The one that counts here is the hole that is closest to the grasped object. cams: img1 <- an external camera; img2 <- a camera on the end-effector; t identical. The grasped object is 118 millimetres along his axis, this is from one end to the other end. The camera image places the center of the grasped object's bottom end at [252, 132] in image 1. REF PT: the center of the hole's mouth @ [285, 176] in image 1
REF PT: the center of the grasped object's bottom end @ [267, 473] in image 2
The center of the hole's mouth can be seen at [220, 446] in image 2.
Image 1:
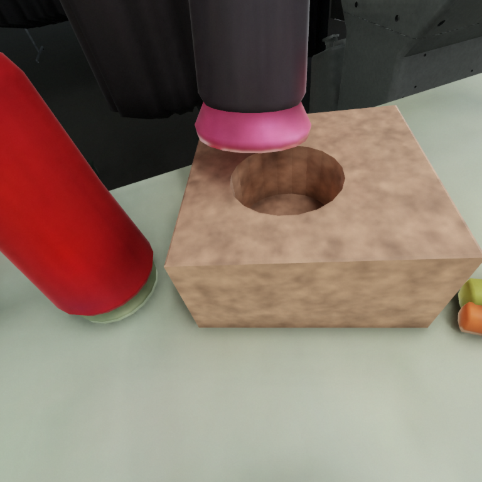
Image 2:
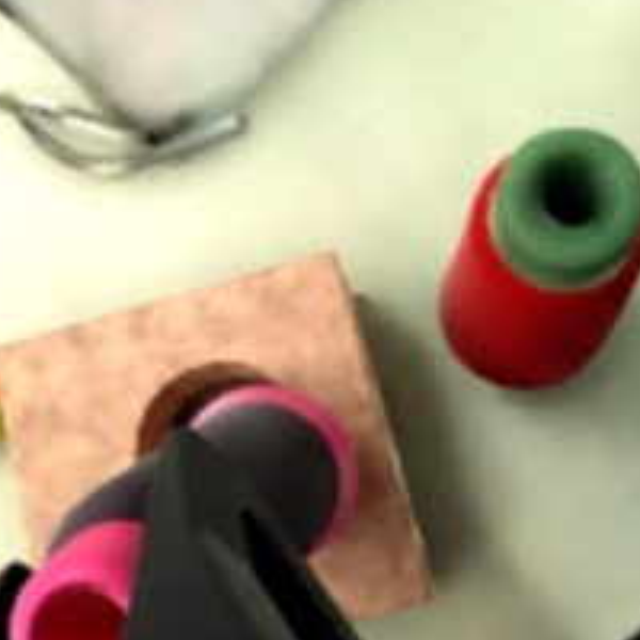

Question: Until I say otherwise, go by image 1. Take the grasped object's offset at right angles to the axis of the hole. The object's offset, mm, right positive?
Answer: -10.8 mm
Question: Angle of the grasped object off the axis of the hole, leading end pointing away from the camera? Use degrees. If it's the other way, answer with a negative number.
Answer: -11
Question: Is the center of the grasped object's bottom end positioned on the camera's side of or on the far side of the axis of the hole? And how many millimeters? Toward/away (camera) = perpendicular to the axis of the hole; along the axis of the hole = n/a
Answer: Far side, 10.6 mm
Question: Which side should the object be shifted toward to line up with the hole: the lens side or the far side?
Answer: the lens side
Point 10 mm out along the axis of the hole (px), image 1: [285, 153]
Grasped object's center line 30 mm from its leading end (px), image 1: [253, 31]
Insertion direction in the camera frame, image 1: [0.13, 0.64, 0.76]
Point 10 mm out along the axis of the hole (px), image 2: [212, 443]
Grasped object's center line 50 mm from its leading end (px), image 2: [208, 523]
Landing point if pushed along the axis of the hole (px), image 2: [276, 476]
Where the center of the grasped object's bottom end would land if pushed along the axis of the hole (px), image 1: [256, 162]
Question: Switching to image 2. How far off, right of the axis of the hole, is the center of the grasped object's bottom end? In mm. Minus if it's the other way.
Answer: 13.4
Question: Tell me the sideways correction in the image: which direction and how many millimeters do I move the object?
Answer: Left, 13.4 mm
